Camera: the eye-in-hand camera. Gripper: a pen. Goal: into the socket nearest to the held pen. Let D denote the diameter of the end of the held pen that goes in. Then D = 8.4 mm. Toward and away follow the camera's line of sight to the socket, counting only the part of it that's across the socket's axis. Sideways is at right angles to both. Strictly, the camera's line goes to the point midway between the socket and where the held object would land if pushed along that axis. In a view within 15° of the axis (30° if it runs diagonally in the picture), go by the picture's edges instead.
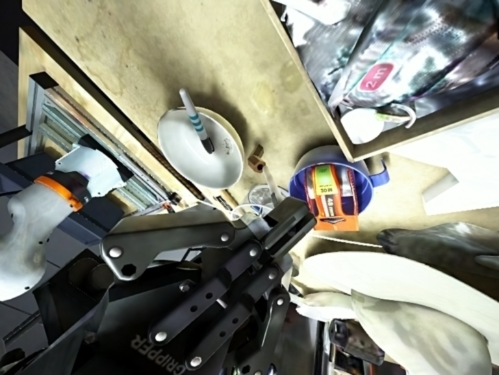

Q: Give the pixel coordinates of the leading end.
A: (265, 168)
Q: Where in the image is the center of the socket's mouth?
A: (260, 167)
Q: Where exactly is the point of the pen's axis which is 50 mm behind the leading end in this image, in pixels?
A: (270, 181)
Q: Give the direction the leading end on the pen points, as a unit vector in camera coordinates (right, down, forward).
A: [-0.03, -0.37, 0.93]
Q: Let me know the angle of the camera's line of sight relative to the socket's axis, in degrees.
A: 32°
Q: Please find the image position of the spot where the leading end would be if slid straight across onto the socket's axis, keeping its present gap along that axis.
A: (264, 171)
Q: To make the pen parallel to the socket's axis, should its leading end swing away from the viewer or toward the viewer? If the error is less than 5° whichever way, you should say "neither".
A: toward
